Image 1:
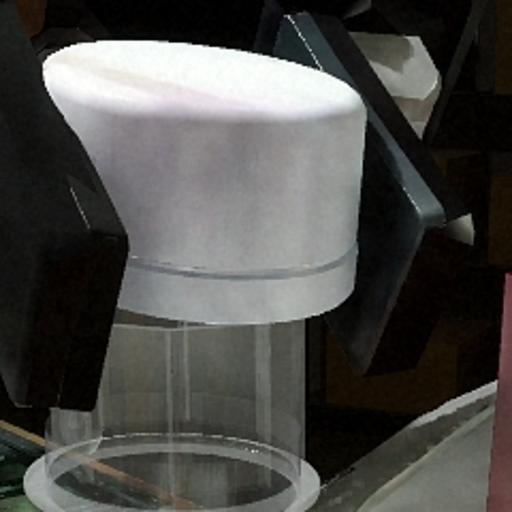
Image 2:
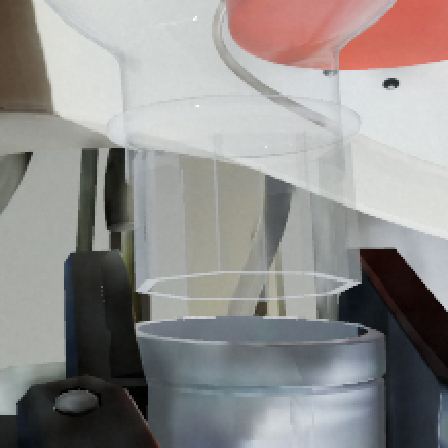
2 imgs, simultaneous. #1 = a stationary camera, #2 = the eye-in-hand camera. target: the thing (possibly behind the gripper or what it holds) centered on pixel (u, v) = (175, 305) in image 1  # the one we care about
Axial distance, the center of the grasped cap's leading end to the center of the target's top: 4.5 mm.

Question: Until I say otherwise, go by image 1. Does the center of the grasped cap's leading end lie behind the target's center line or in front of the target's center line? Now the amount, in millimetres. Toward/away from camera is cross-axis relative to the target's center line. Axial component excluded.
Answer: In front, 3 mm
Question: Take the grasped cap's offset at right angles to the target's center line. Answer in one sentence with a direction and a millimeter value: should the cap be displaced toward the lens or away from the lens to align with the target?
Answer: It should be displaced 3 mm away from the lens.
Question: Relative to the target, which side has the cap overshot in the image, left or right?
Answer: Right
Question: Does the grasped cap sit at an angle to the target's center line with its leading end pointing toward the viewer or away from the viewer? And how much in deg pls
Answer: Away, 11°
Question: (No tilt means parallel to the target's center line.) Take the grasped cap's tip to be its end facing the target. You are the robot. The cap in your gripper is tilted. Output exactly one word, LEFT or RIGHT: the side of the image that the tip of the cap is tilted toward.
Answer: LEFT
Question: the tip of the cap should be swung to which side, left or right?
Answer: right
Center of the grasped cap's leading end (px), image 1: (197, 266)
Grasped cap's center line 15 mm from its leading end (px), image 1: (208, 120)
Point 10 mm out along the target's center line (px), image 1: (173, 208)
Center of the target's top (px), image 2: (243, 287)
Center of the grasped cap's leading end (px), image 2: (250, 328)
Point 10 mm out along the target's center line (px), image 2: (248, 374)
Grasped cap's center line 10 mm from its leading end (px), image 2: (251, 414)
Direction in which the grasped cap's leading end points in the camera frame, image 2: [0.00, -1.00, 0.09]
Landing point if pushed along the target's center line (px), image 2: (248, 291)
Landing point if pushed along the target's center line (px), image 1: (198, 310)
